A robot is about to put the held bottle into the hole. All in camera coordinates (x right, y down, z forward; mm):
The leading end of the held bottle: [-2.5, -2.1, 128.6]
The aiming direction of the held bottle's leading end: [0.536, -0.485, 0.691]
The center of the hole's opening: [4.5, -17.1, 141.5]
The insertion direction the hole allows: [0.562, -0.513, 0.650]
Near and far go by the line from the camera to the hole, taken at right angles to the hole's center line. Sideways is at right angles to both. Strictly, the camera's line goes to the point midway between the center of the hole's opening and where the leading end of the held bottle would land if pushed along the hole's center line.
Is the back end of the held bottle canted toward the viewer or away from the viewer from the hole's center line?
Toward
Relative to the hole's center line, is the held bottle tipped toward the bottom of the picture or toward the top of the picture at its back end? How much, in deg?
0.4° up
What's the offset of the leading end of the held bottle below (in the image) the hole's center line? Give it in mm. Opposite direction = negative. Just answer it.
6
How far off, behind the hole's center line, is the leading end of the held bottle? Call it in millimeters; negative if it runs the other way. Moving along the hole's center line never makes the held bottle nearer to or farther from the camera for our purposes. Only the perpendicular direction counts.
0
